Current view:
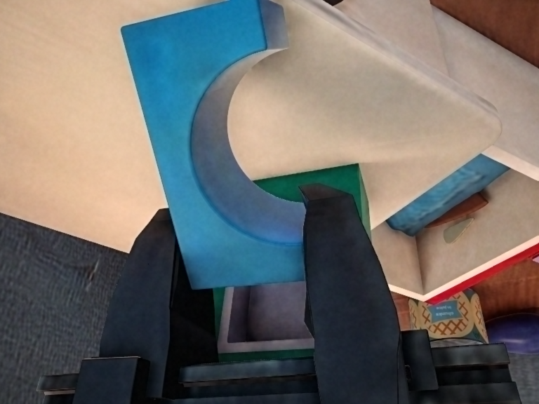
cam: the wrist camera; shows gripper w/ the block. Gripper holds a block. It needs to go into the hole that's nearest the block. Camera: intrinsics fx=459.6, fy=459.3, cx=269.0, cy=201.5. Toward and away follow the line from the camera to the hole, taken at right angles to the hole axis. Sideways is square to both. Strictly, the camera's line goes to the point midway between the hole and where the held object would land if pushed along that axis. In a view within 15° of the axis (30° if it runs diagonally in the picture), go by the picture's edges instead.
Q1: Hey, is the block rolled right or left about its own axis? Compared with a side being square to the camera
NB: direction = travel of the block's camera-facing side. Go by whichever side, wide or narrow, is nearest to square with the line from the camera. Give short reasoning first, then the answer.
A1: Across its leading end, its midline runs from (209, 264) to (317, 254)
Square to the camera, that would run from (206, 271) to (316, 247)
So it's rolled about 18° left
Final answer: Left

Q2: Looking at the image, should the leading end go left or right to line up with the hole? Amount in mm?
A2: Left, 1.1 mm

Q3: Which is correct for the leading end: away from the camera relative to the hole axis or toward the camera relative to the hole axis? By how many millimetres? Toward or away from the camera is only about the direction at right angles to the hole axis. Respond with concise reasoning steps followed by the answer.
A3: Leading end at (261, 259), hole at (278, 293)
Gap along the axis ≈ 22.2 mm
Pushed straight in, it lands at (286, 298)
Its miss has a component of 8.4 px toward the camera
Scale that way ≈ 2.93 px/mm
Offset = 8.4 / 2.93 = 2.9 mm
Final answer: Toward, 2.9 mm

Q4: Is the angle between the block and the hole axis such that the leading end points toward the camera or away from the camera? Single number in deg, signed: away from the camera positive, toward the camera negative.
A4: -28

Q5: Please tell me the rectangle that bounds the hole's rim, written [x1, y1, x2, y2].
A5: [226, 246, 328, 343]

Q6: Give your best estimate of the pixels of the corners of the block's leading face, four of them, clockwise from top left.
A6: (224, 242), (322, 232), (310, 281), (190, 291)

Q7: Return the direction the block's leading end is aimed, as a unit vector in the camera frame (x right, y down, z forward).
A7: [0.19, 0.94, 0.29]

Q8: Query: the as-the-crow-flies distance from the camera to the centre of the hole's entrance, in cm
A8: 13.9 cm
